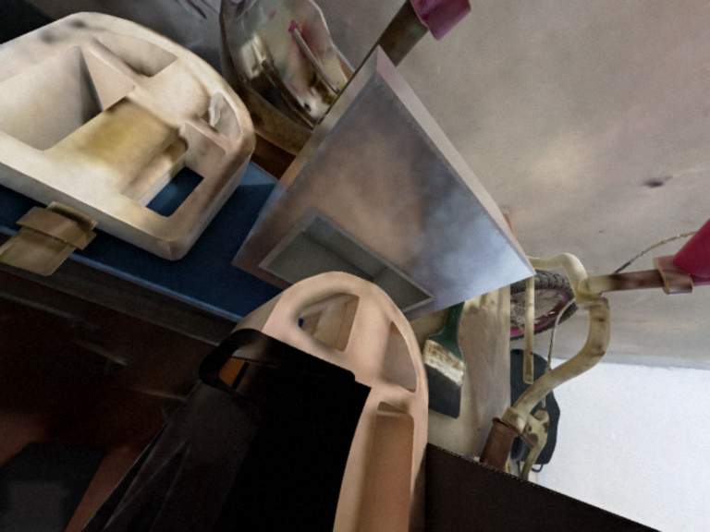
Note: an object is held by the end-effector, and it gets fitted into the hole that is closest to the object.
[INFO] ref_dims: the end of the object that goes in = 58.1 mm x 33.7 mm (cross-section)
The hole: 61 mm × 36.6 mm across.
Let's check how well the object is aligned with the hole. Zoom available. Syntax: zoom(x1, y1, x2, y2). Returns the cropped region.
zoom(220, 150, 520, 450)
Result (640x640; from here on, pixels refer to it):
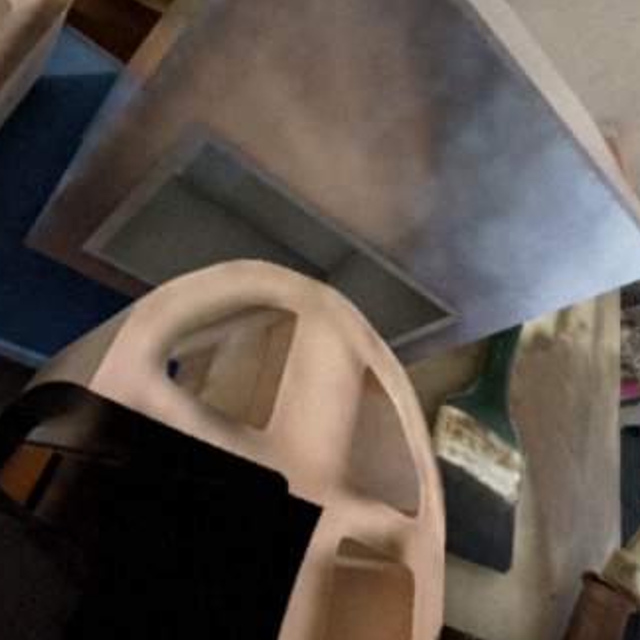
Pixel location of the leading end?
(276, 322)
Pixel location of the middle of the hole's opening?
(280, 284)
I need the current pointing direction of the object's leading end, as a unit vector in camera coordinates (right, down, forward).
[0.24, -0.73, 0.64]
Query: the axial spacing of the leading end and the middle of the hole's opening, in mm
9.3 mm
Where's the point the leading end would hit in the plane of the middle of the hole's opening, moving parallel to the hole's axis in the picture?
(280, 282)
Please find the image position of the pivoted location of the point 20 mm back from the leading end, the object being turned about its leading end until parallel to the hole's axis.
(264, 431)
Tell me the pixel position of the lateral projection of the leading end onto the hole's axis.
(276, 324)
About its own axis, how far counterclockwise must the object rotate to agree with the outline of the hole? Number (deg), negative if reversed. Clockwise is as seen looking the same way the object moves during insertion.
0
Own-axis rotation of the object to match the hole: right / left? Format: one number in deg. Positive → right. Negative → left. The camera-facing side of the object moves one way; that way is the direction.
0
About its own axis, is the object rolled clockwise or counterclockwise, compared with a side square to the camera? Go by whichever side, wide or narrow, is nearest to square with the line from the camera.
Clockwise
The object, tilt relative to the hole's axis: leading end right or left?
Right
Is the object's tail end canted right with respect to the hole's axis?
No
